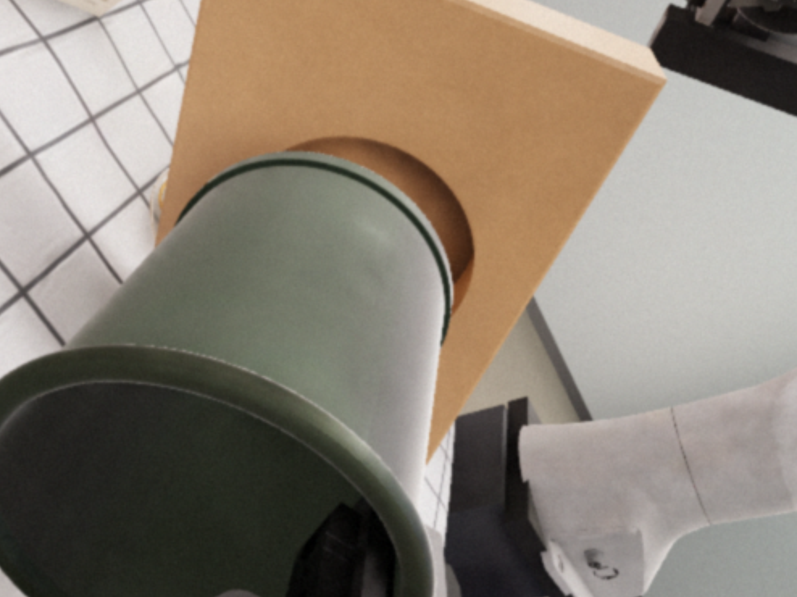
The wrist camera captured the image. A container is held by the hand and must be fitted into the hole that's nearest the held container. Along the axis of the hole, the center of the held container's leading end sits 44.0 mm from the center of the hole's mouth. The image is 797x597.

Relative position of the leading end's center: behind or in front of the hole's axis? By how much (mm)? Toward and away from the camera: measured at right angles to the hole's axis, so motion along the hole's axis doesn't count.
in front, 10.6 mm
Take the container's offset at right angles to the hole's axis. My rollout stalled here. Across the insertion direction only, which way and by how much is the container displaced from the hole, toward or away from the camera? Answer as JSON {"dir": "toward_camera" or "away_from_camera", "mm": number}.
{"dir": "toward_camera", "mm": 10.6}
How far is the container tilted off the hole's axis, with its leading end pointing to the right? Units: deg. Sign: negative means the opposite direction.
0
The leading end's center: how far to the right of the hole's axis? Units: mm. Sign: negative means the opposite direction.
-7.9
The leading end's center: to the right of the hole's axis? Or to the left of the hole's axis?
left
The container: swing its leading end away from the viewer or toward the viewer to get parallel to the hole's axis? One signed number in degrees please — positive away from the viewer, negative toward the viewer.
-1
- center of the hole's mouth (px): [349, 254]
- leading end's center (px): [308, 288]
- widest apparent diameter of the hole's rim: 245 px
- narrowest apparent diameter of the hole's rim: 211 px
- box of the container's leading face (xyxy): [174, 150, 452, 399]
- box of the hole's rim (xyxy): [233, 136, 473, 352]
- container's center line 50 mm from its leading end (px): [258, 396]
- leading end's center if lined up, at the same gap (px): [321, 325]
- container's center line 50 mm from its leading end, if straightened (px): [256, 400]
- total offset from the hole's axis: 13.3 mm
